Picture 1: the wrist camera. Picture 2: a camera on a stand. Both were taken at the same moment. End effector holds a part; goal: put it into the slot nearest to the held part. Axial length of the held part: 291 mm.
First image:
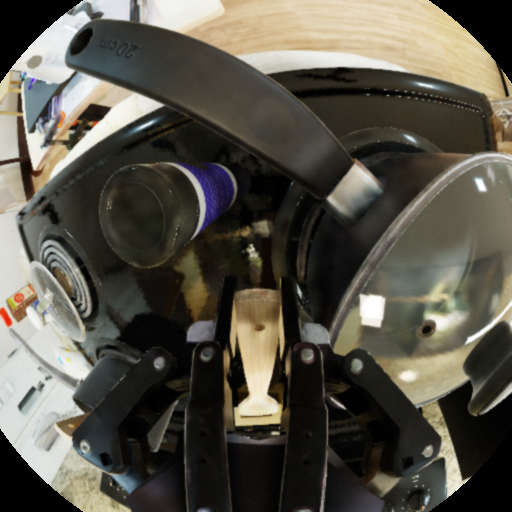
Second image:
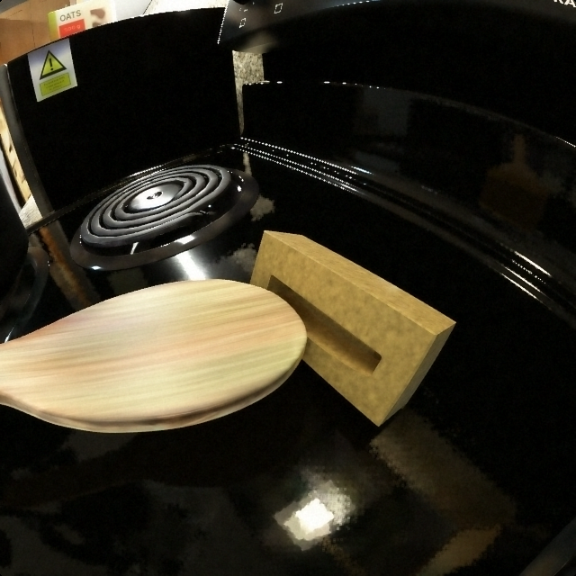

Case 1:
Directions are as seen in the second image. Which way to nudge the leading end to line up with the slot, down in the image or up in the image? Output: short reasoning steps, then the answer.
Leading end at (295, 315), slot at (313, 323)
Gap along the axis ≈ 3.4 mm
Pushed straight in, it lands at (302, 314)
Its miss has a component of 10.5 px up in the image
Scale that way ≈ 3.03 px/mm
Offset = 10.5 / 3.03 = 3.5 mm
Answer: down
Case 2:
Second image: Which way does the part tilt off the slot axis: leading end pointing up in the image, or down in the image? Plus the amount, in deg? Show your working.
Leading end at (295, 315)
50 mm back along its center line: (138, 345)
If it were straight, that would be at (138, 335)
The difference has a component of 10.0 px down in the image
At about 3.88 px/mm, that's 10.0 / 3.88 = 2.6 mm
Its back end leans asin(2.6 / 50) = 3° that way, so its leading end points up in the image
Answer: up, 3 degrees
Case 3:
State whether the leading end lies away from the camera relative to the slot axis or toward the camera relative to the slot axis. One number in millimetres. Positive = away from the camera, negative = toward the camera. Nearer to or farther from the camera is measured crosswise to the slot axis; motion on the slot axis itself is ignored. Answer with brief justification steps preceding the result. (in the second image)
The second image: leading end at (295, 315), slot at (313, 323)
The first image: leading end at (258, 414), slot at (255, 414)
Let g be the gap along the axis, d the offset away from the second image's camera, and s the offset downward in the second image
s ≈ -3.5 mm
In the second image it looks 5.3 mm out along the axis: 0.68 g + 0.73 d + 0.02 s = 5.3
In the first image it looks -4.3 mm out along the axis: 0.24 g - 0.87 d + 0.43 s = -4.3
Solving: g = 3.4 mm, d = 4.2 mm
Answer: 4.2
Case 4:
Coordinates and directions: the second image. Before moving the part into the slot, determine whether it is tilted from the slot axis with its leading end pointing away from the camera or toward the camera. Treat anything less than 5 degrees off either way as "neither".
toward
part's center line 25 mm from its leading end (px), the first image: (258, 411)
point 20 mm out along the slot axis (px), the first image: (252, 415)
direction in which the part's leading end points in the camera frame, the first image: [0.01, 0.81, 0.59]
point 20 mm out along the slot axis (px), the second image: (264, 332)
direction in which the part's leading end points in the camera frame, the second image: [0.90, -0.15, 0.41]
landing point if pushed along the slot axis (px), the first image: (259, 414)
